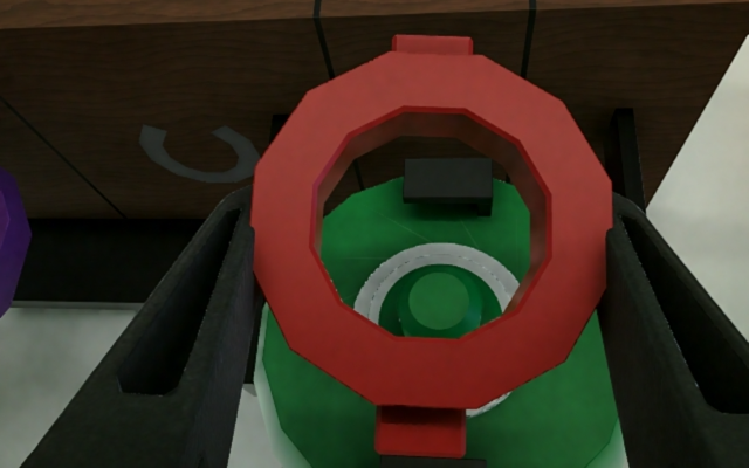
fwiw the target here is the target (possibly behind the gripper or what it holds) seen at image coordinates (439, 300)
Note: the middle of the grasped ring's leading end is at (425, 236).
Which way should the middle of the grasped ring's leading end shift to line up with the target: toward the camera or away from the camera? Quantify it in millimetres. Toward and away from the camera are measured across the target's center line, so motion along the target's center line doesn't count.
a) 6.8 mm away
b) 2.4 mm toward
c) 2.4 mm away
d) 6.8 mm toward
b
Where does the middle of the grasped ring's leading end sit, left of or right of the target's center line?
left
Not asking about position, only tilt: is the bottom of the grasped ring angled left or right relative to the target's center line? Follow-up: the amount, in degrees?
left, 5 deg
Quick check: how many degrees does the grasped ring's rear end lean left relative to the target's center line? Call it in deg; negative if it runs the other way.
-5
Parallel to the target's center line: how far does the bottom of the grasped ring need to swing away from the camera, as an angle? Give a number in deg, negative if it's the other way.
-14
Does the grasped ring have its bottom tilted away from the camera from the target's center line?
yes
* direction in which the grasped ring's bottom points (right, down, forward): [0.01, 0.19, 0.98]
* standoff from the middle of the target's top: 31.4 mm
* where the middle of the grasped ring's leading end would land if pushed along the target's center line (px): (431, 291)
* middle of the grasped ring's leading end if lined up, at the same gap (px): (435, 246)
